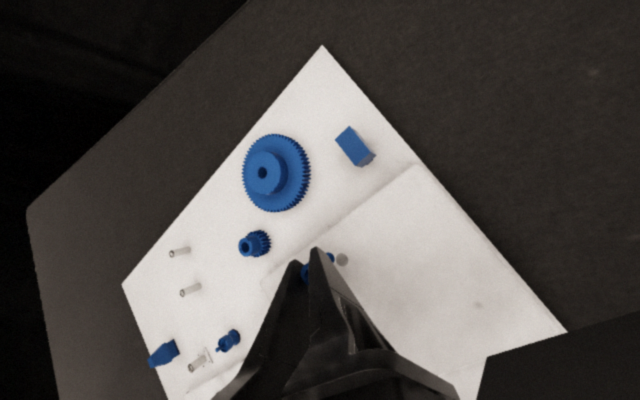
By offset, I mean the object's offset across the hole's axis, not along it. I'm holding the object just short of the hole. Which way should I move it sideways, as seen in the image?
Right.

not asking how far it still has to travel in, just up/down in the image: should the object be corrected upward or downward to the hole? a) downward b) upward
a
